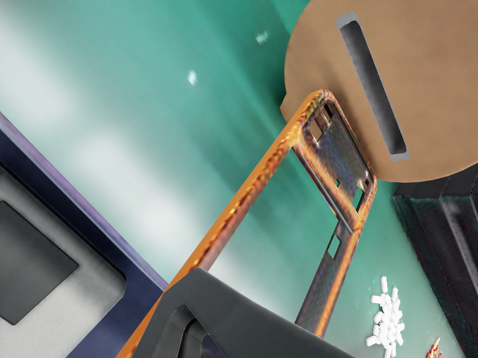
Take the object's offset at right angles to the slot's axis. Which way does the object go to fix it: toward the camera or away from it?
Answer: Toward the camera, 25.9 mm.
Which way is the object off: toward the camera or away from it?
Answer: Away from the camera, 25.9 mm.
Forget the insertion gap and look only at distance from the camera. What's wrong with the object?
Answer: Too far from the camera.
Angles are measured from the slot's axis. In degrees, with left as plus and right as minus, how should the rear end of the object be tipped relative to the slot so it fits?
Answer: +10°
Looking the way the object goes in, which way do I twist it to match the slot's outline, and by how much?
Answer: Counterclockwise, 2°
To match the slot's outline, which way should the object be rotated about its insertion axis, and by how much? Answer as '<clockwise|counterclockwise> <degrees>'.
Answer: counterclockwise 2
